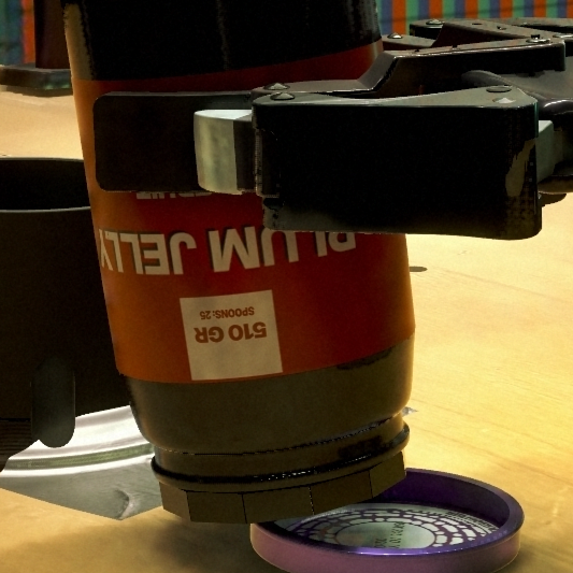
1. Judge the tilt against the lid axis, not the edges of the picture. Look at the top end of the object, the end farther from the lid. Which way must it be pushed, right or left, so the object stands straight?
Right
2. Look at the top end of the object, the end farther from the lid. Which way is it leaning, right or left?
Left
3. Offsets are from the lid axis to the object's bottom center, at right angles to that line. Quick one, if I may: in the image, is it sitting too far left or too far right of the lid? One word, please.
left
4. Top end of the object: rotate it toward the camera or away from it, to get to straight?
Toward
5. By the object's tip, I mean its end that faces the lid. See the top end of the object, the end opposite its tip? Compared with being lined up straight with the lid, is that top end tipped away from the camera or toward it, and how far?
Away from the camera, 3 degrees.
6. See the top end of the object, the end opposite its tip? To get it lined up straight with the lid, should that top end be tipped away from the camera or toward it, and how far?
Toward the camera, 3 degrees.
